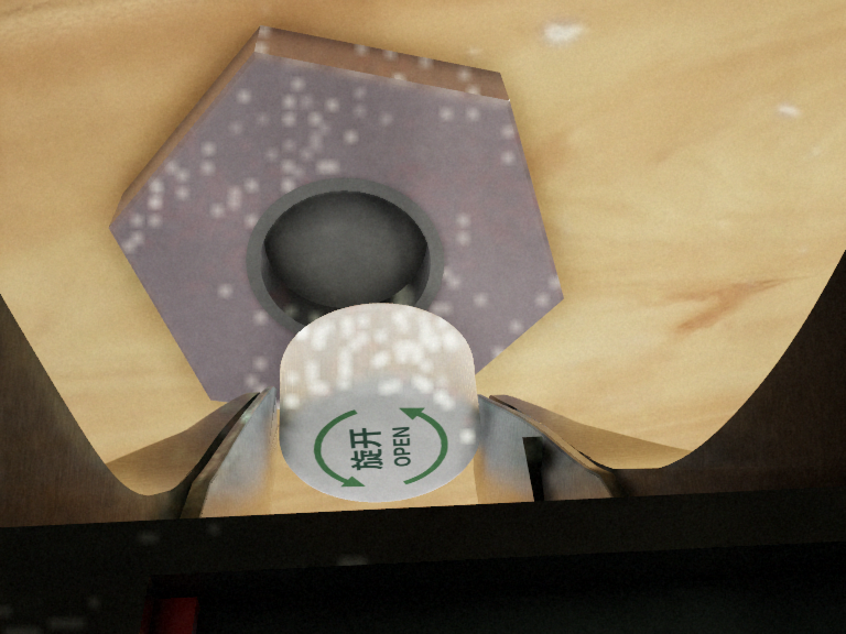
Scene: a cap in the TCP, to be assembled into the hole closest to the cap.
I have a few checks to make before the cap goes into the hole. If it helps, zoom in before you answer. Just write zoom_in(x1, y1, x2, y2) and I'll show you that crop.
zoom_in(190, 190, 600, 600)
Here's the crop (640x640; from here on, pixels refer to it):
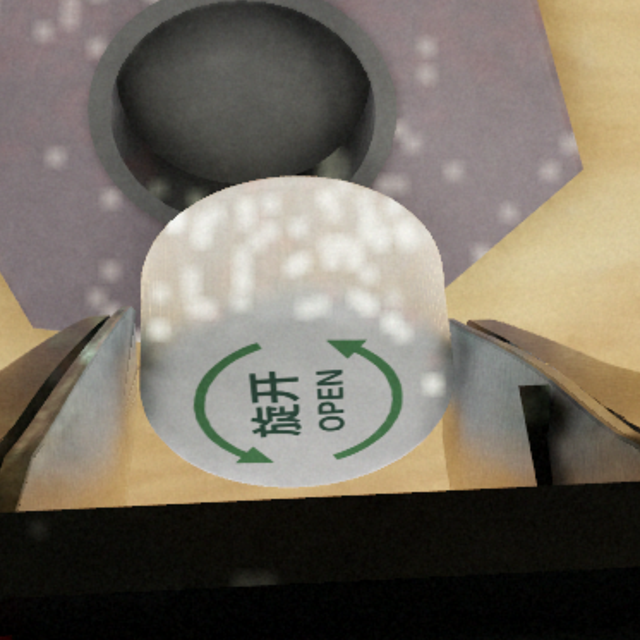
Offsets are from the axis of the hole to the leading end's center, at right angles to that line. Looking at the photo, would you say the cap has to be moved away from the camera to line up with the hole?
Yes
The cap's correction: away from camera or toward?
Away from the camera.
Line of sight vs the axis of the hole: 32°
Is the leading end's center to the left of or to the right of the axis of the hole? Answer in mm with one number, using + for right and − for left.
+5
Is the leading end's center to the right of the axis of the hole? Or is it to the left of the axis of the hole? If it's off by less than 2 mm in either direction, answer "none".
Right
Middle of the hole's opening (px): (243, 118)
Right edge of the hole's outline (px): (375, 117)
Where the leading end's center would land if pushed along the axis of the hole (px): (287, 113)
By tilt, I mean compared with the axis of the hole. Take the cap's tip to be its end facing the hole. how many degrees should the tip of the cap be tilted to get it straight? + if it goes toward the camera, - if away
-9°
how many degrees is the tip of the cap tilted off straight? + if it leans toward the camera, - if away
+9°
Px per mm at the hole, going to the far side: 7.1
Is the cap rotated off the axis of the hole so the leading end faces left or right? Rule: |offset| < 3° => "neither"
neither
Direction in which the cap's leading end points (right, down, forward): [-0.07, -0.70, 0.71]
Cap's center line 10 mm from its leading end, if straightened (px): (295, 350)
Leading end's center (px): (293, 284)
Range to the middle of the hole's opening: 17.7 cm
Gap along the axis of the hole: 32 mm
